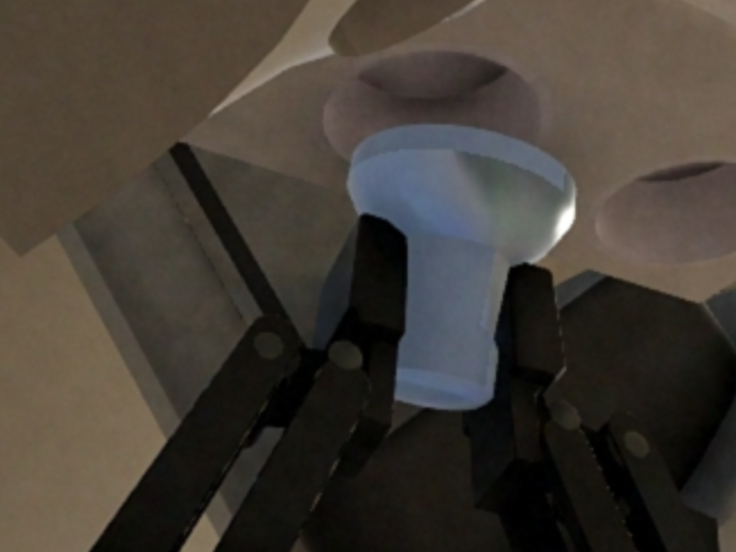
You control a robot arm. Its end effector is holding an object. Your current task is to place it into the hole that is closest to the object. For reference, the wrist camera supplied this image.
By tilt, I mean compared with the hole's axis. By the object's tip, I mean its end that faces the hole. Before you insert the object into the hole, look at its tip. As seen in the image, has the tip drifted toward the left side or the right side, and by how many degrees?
The right side, 10.7 degrees
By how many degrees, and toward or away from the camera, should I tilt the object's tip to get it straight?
8.4 degrees, away from the camera.
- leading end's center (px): (462, 180)
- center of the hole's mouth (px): (432, 123)
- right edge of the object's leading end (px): (575, 194)
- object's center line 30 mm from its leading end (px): (432, 373)
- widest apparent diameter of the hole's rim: 218 px
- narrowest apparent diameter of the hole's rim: 132 px
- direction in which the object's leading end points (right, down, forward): [0.16, -0.83, 0.53]
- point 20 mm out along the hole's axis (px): (435, 229)
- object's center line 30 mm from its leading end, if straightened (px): (472, 364)
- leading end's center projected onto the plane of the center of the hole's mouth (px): (459, 122)
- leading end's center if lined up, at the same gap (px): (434, 180)
